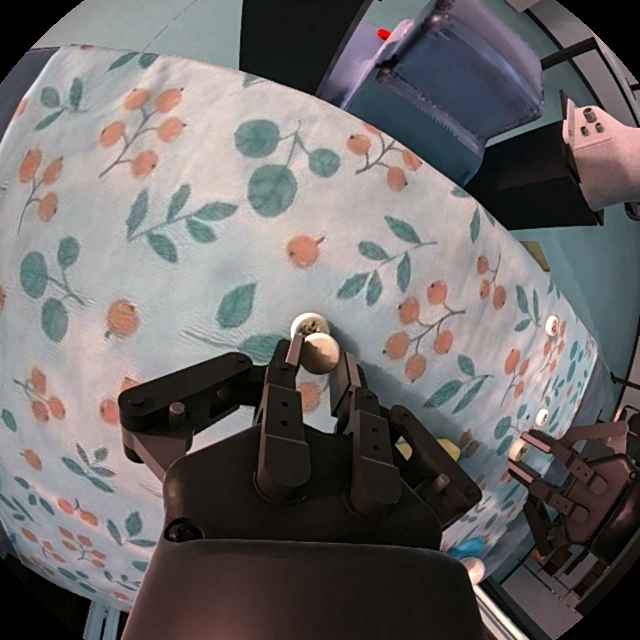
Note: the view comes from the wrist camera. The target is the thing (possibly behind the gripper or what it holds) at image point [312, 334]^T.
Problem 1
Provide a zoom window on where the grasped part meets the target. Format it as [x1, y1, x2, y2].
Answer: [270, 290, 370, 390]
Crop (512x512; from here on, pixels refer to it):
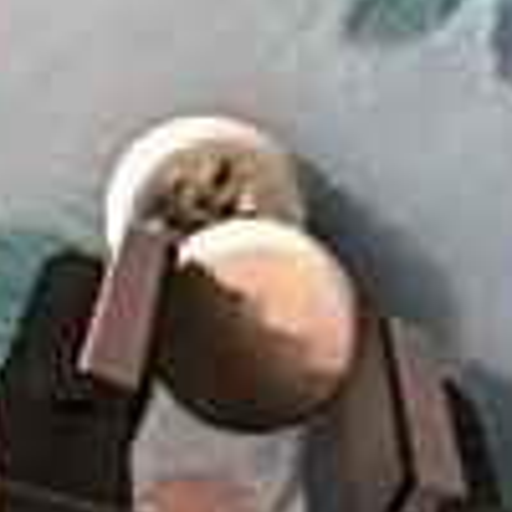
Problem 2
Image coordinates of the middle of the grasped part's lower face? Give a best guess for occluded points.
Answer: (249, 315)
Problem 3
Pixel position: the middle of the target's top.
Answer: (217, 226)
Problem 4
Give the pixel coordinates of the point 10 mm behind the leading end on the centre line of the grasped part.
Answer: (254, 340)
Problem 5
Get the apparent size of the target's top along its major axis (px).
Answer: 197
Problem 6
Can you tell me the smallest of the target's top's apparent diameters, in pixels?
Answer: 186
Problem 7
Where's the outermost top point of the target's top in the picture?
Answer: (216, 128)
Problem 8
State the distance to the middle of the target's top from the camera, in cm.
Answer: 16.9 cm
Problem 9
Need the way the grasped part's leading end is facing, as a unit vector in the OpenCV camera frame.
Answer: [-0.07, -0.17, 0.98]
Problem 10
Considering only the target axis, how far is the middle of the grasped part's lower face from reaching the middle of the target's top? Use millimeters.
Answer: 4.0 mm
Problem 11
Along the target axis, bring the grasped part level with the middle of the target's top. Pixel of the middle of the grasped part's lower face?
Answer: (240, 306)
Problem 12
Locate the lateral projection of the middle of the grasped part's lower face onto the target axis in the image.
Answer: (225, 234)
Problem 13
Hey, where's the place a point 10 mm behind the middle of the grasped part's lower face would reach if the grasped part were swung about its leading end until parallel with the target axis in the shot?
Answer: (271, 339)
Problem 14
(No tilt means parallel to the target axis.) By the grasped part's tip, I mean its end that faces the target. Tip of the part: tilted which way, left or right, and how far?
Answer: 11° to the right
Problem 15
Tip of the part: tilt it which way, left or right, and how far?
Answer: 11° to the left
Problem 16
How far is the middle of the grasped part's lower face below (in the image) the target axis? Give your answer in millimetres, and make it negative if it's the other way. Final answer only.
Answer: 10.2
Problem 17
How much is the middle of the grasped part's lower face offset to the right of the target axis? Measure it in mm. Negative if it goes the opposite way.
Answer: 2.9
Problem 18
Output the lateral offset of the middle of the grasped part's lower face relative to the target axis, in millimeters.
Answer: 10.6
